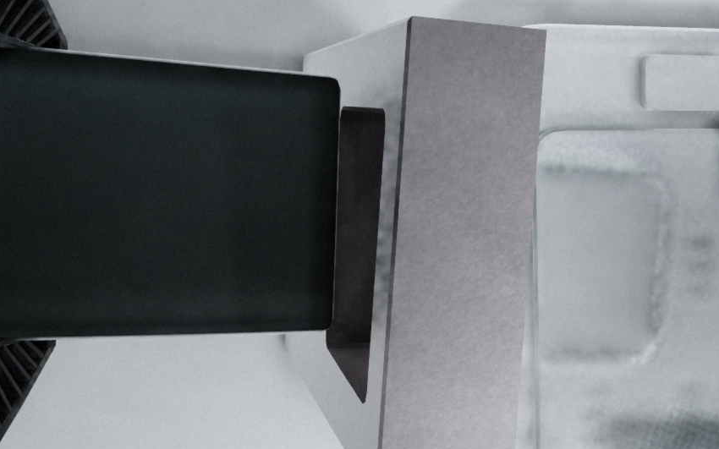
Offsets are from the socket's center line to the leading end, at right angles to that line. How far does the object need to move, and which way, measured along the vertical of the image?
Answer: 7.8 mm toward the bottom

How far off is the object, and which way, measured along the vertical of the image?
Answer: 7.8 mm toward the top

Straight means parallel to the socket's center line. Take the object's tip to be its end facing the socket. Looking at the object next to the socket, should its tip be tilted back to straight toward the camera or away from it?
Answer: Its tip should be tilted back toward the camera.

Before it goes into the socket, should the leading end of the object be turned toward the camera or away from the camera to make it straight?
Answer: toward

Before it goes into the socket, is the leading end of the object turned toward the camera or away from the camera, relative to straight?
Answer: away

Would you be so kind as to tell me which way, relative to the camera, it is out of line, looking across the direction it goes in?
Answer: Away from the camera

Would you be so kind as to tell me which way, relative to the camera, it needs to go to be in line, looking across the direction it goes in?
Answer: Toward the camera
